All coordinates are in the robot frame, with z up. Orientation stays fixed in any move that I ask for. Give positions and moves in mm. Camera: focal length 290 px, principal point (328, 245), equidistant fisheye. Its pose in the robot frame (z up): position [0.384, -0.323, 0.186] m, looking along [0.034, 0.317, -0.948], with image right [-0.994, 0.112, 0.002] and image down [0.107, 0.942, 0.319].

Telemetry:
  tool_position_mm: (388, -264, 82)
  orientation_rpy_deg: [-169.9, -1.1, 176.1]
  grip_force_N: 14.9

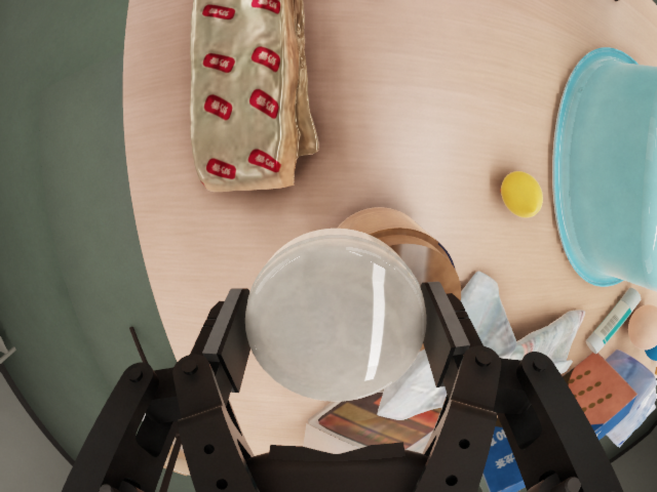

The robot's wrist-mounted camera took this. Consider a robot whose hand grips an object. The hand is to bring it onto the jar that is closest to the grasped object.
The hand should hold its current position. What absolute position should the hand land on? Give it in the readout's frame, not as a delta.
(388, -264, 82)

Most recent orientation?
[-169.9, -1.1, 176.1]

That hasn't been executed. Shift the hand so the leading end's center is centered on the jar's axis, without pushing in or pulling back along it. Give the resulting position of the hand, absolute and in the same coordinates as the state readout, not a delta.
(359, -257, 82)
